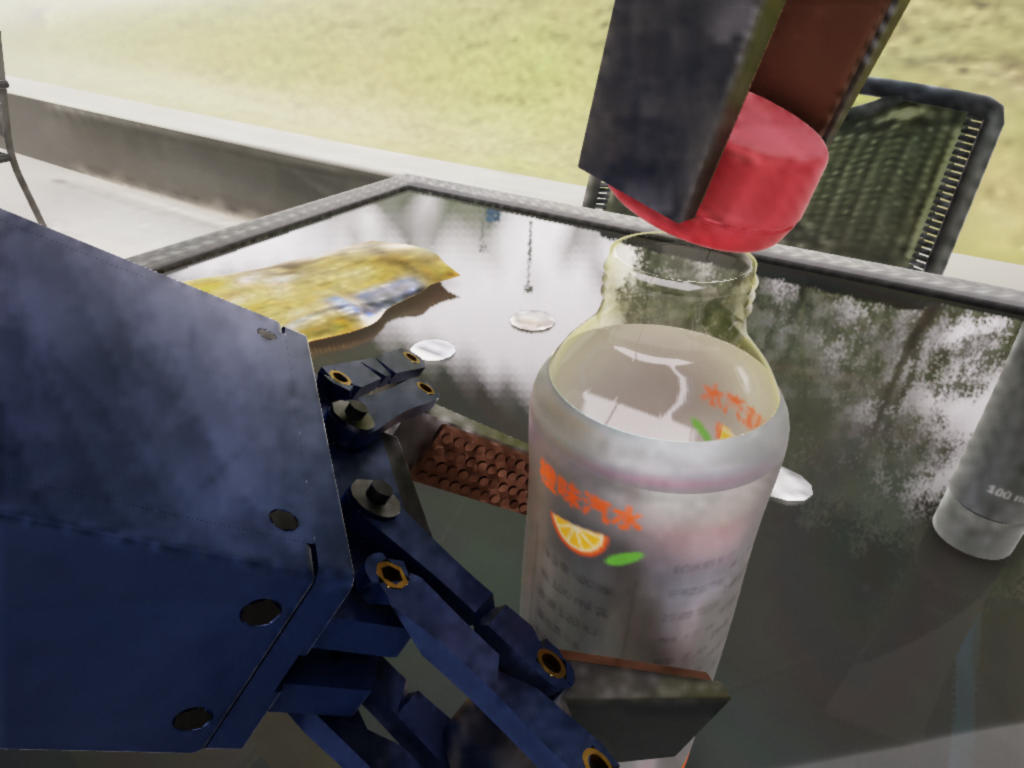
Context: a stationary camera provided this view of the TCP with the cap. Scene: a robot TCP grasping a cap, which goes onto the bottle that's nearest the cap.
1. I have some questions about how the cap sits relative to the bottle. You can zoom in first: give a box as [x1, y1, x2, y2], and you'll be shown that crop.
[530, 30, 880, 380]
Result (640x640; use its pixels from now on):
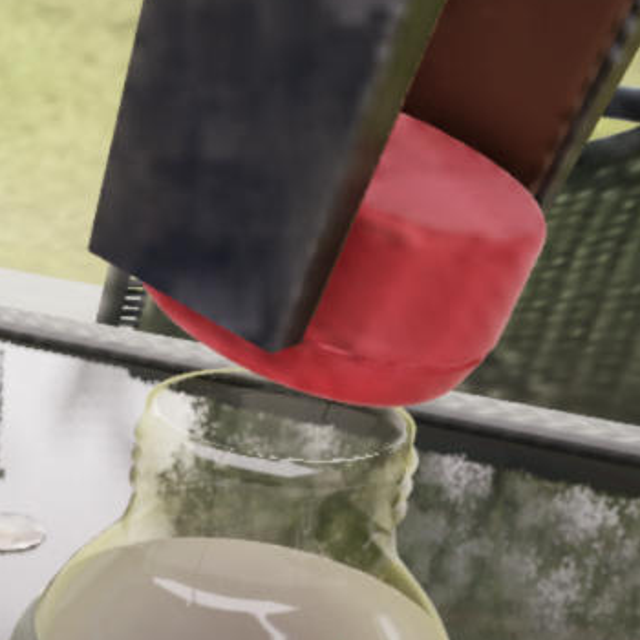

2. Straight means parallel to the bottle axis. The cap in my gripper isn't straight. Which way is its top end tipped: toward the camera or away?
Toward the camera.

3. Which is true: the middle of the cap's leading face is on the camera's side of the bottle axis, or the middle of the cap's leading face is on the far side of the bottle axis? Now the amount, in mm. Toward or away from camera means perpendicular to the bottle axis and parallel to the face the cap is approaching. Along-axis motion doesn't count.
0.1 mm to the far side

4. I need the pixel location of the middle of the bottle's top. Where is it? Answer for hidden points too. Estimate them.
[278, 411]

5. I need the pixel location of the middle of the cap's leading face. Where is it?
[292, 312]

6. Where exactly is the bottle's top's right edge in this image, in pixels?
[417, 427]

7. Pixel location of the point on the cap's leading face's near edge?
[272, 388]

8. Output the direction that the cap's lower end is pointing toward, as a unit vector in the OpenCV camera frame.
[-0.25, 0.70, 0.67]

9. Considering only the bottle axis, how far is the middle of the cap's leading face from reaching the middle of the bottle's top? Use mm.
11.0 mm

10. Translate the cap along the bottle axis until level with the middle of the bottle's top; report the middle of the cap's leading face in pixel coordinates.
[275, 410]
